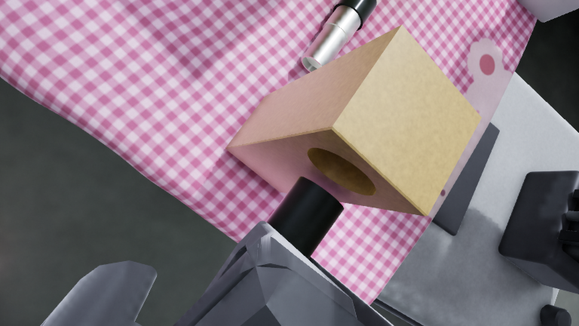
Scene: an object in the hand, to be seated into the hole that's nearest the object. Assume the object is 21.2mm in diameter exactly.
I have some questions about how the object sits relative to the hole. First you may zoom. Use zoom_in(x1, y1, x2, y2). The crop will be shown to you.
zoom_in(250, 100, 410, 260)
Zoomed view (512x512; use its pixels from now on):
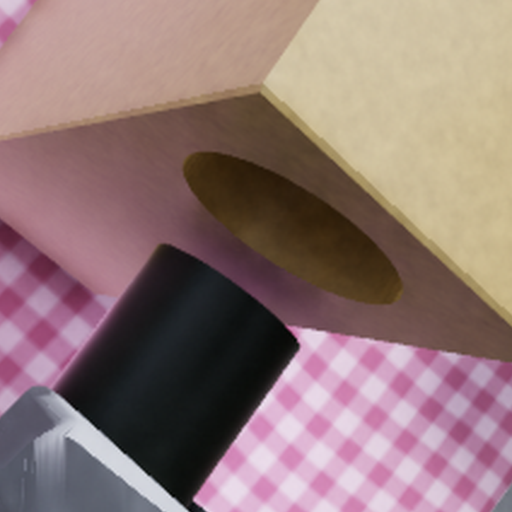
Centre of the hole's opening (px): (288, 230)
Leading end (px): (228, 296)
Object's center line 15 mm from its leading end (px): (154, 397)
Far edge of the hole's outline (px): (268, 260)
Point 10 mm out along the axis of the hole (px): (238, 308)
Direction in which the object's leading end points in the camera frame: [0.60, -0.78, 0.18]
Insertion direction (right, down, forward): [0.56, -0.79, 0.26]

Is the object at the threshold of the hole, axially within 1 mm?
No
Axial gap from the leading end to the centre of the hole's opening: 4 mm
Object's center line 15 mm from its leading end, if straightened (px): (160, 400)
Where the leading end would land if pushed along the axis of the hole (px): (246, 268)

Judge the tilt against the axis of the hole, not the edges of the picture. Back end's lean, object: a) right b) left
b

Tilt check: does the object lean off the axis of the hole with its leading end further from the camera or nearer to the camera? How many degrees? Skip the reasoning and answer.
Nearer, 4.3°

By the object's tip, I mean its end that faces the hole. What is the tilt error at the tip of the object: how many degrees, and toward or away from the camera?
4.3° toward the camera

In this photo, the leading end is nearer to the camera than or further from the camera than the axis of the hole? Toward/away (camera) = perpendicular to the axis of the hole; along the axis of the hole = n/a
Further
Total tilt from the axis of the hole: 5.2°
